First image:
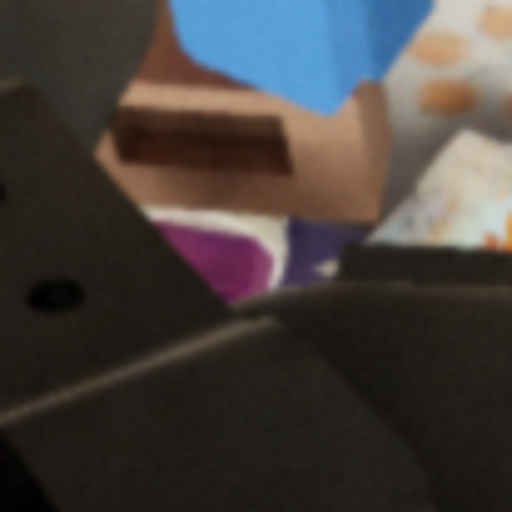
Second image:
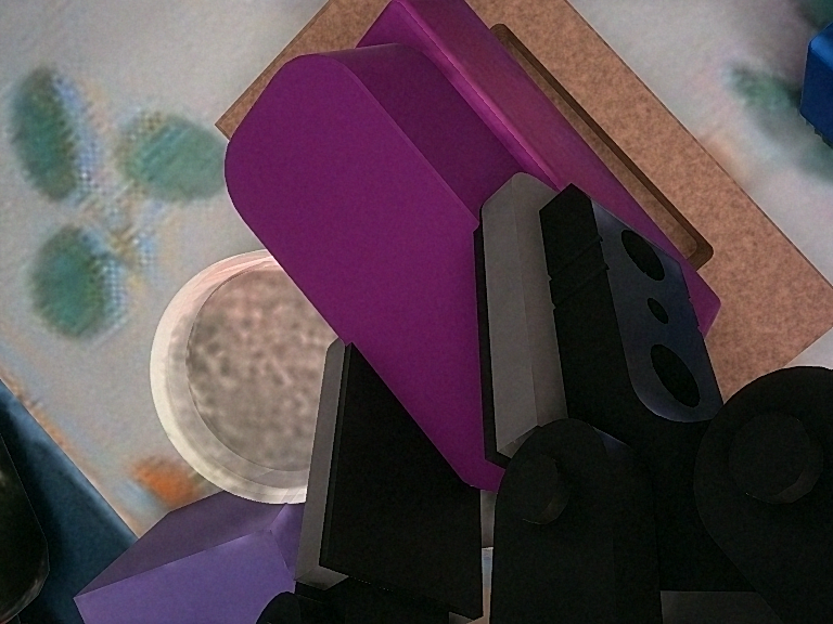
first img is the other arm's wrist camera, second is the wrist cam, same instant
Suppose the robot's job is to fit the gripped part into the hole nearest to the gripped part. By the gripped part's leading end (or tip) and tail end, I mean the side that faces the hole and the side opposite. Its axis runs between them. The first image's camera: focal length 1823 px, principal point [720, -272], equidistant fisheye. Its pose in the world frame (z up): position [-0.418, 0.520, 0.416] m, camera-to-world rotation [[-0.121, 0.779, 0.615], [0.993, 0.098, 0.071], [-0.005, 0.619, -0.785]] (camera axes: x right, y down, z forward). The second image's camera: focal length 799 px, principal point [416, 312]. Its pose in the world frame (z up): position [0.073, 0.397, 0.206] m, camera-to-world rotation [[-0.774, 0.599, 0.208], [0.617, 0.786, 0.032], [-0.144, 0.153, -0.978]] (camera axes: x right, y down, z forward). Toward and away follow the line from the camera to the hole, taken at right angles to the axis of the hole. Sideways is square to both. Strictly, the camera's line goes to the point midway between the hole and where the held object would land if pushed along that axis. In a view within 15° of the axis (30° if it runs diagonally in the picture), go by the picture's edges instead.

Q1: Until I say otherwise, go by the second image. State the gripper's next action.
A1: Swing the gripped part's tail end 20° right and 12° toward the top of the picture, pivoting on its leading end. Move the gripped part 5.3 mm right and 2.6 mm toward the top of the picture. Then slide it straight in.
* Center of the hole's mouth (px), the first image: [197, 140]
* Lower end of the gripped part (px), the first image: [175, 232]
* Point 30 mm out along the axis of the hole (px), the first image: [180, 211]
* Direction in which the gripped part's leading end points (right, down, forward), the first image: [0.11, -0.87, 0.47]
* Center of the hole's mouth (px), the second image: [548, 192]
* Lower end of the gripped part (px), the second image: [518, 210]
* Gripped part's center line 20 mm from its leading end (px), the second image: [466, 243]
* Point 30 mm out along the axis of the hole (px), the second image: [551, 193]
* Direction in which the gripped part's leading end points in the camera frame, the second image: [0.48, -0.34, 0.81]
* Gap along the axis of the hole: 34.5 mm
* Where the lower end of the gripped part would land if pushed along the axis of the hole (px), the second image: [522, 205]
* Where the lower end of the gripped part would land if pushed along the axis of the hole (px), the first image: [195, 150]
